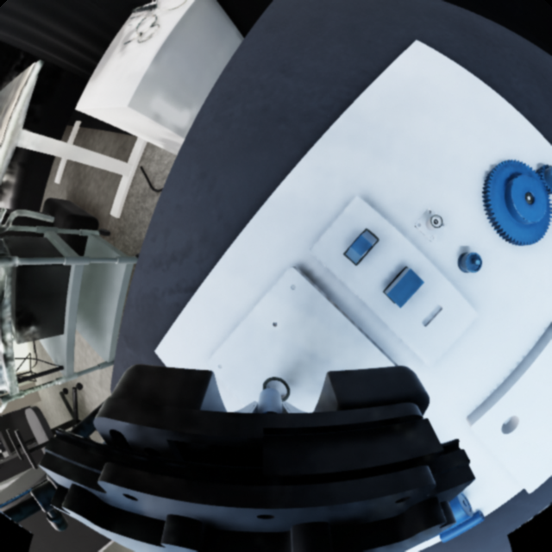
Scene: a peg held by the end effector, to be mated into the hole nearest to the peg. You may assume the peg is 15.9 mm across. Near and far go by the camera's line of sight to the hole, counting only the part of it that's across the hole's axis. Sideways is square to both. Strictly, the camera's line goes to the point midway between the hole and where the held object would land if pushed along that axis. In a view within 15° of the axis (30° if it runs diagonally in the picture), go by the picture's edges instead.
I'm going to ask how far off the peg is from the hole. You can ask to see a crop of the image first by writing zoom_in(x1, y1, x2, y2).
zoom_in(200, 330, 300, 430)
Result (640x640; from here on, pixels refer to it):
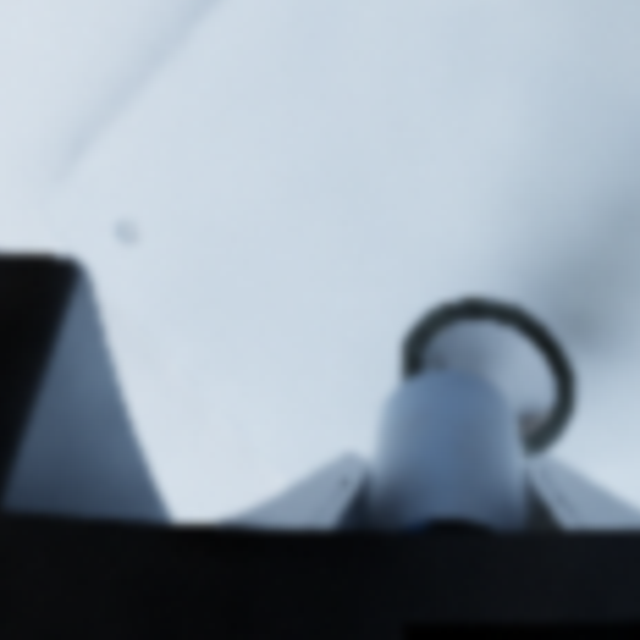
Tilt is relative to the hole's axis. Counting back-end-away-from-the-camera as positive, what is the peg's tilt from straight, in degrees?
-21 degrees
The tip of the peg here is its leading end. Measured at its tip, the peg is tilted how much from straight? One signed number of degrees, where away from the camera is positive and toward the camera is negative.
+21°
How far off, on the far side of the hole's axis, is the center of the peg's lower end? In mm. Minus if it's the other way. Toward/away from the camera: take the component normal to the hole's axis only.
0
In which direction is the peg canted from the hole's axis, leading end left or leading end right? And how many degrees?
left, 10°
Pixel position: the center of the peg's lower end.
[447, 433]
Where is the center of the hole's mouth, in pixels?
[486, 383]
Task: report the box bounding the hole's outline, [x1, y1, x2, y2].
[419, 319, 554, 444]
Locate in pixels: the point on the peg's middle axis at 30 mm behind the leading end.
[447, 526]
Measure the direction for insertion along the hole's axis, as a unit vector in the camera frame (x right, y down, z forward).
[0.32, -0.05, 0.95]
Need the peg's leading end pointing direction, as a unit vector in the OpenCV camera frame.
[-0.02, 0.15, 0.99]
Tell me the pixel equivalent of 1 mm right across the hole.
8.3
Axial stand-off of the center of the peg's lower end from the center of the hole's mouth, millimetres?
14 mm
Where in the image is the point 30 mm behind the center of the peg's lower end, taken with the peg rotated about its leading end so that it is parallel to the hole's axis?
[341, 569]
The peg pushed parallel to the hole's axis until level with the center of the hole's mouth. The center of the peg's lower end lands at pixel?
[487, 380]
